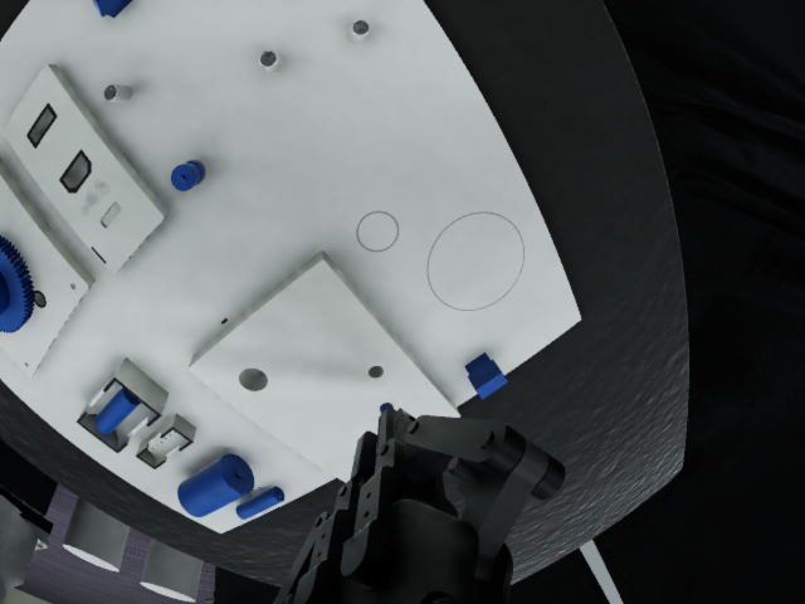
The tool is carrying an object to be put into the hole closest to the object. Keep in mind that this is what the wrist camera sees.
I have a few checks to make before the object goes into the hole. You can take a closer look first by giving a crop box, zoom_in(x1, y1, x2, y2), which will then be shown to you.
zoom_in(330, 300, 460, 430)
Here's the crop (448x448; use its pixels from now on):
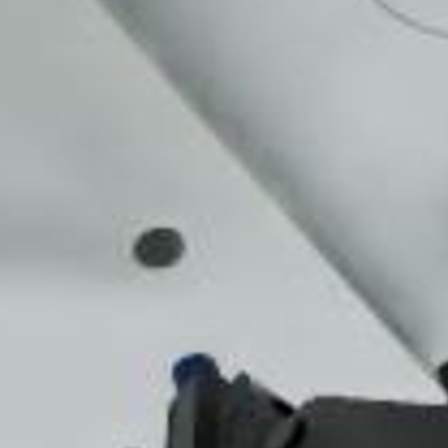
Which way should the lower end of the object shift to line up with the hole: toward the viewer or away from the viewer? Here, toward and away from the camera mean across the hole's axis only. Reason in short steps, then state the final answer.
Leading end at [194, 368], hole at [159, 249]
Gap along the axis ≈ 20.0 mm
Pushed straight in, it lands at [172, 290]
Its miss has a component of 43.5 px away from the viewer
Scale that way ≈ 4.36 px/mm
Offset = 43.5 / 4.36 = 10.0 mm
So: toward
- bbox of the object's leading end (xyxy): [170, 351, 217, 385]
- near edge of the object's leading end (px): [189, 352]
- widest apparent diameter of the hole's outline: 52 px
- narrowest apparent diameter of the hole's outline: 39 px
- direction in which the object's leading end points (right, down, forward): [-0.23, -0.47, 0.85]
